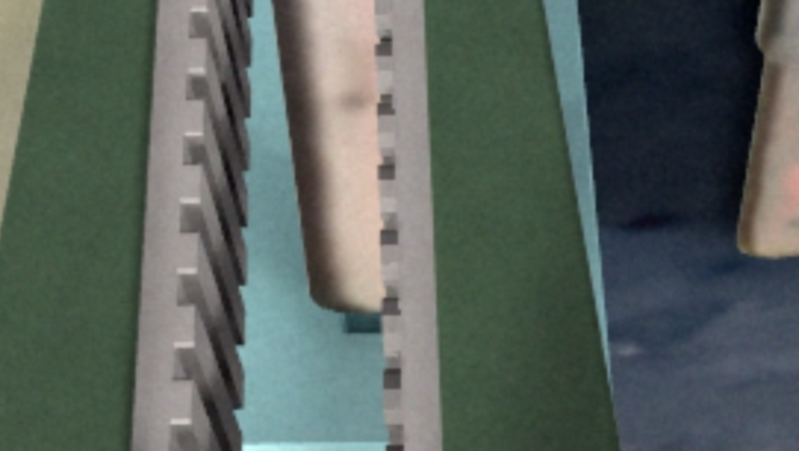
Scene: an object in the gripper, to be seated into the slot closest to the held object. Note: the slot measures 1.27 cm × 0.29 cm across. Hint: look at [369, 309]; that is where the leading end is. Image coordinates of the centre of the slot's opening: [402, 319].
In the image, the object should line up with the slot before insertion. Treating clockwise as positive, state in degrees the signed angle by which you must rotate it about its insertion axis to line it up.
+3°

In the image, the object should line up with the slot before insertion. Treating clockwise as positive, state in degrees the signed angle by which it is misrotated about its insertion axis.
-3°

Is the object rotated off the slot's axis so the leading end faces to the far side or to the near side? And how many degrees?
near side, 11°

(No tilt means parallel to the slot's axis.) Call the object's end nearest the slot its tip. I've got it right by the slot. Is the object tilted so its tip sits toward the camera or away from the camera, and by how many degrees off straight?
Tip toward the camera, 11°
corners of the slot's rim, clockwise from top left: [339, 308], [466, 305], [466, 331], [338, 334]
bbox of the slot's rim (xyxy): [338, 305, 466, 334]
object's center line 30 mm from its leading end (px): [346, 88]
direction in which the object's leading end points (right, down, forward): [0.07, 0.81, 0.58]
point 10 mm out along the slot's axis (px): [397, 267]
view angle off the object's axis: 40°
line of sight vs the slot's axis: 29°
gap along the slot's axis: 1.8 mm
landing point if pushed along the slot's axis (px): [370, 318]
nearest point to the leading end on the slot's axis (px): [401, 310]
